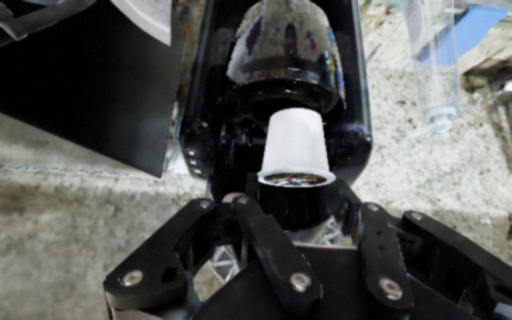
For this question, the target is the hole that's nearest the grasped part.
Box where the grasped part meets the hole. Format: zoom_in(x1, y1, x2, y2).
zoom_in(200, 60, 390, 250)
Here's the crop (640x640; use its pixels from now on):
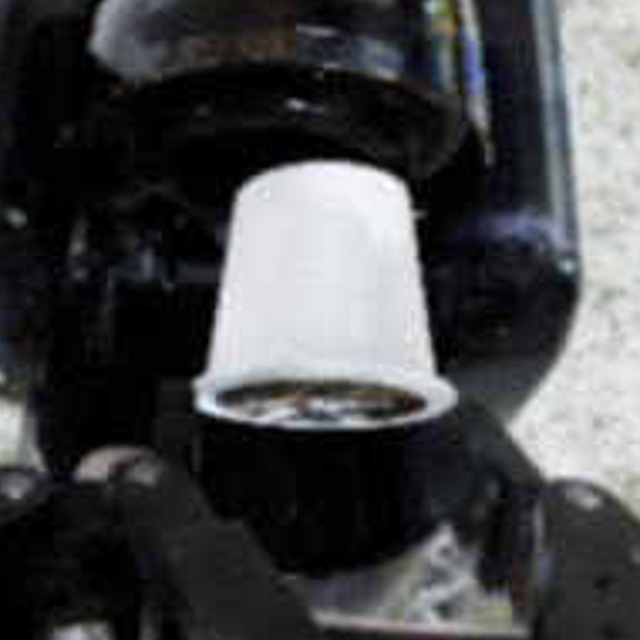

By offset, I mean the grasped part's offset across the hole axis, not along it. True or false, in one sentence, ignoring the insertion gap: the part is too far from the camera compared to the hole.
False, it is not too far from the camera.

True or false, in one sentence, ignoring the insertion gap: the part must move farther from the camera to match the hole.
True, it must move farther from the camera.

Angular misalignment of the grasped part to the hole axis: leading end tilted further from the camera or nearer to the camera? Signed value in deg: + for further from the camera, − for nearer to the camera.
2

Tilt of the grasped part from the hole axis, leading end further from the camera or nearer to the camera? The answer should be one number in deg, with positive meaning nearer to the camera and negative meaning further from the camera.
-2

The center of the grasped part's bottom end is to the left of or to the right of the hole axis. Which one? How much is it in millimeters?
Right, 11.6 mm

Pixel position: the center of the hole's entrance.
x=268, y=178

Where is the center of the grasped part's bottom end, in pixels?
x=320, y=203

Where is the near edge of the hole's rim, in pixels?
x=266, y=126

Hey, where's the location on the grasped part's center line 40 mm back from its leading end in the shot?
x=319, y=388

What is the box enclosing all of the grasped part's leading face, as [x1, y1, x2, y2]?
[235, 162, 409, 236]

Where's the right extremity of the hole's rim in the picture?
x=374, y=179

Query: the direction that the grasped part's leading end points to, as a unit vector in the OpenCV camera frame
[0.05, -0.96, 0.27]

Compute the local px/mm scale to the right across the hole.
4.4

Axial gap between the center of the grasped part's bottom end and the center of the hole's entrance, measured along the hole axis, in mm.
9.9 mm

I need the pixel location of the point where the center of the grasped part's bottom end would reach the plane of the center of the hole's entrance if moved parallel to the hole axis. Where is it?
x=322, y=160

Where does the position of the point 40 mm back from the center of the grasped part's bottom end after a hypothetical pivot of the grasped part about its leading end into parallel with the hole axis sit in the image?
x=315, y=389
